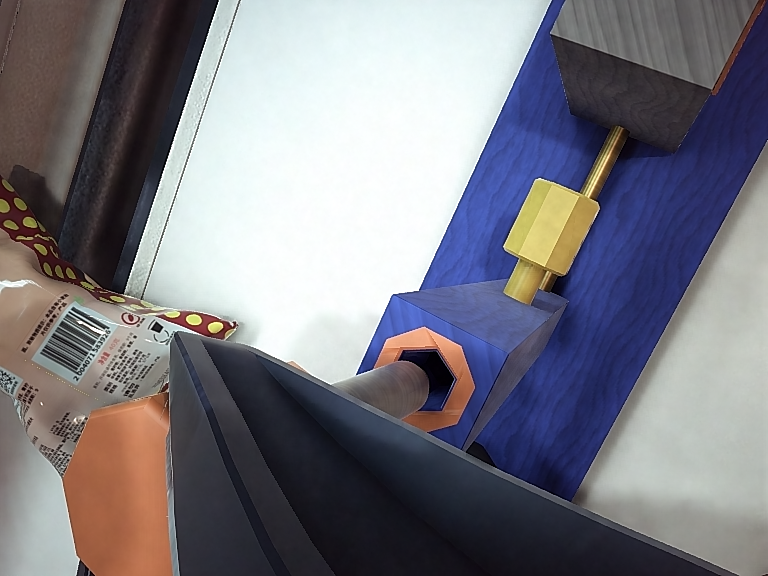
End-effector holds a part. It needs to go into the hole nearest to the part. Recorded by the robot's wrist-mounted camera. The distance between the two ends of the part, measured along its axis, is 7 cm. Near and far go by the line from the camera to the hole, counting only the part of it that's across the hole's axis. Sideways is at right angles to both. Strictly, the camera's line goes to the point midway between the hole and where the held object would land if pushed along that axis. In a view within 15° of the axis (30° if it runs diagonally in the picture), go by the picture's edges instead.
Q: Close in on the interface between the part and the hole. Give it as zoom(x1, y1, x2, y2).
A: zoom(340, 300, 490, 450)
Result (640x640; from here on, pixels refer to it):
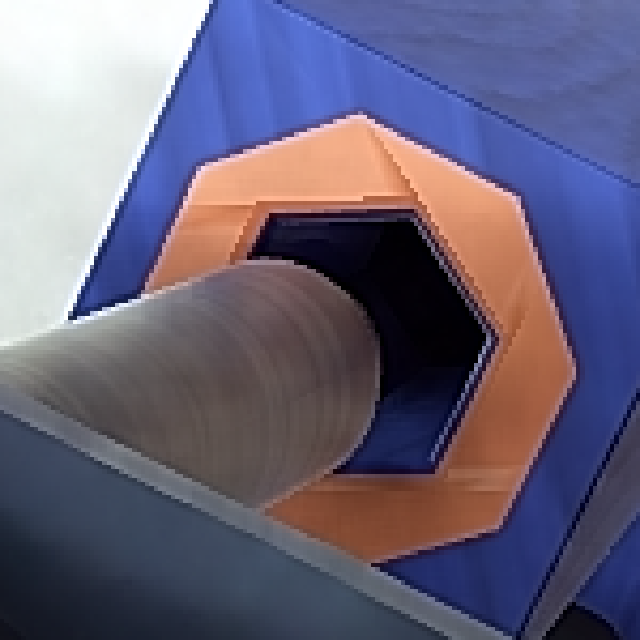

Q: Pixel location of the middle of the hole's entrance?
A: x=347, y=343

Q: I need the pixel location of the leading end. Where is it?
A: x=316, y=351

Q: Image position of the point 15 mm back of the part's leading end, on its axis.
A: x=177, y=415

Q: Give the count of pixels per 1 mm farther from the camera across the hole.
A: 20.3

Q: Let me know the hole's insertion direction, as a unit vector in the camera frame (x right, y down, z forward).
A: [0.34, -0.03, 0.94]

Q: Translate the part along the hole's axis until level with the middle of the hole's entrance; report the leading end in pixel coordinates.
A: x=330, y=343

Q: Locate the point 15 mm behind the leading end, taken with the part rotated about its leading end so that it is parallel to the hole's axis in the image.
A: x=207, y=417

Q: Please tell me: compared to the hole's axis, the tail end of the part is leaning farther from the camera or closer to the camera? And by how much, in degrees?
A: 4° farther

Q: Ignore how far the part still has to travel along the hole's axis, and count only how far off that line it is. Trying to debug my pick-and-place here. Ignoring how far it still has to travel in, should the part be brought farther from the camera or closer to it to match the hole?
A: Closer

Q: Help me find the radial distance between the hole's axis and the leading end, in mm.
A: 0.8
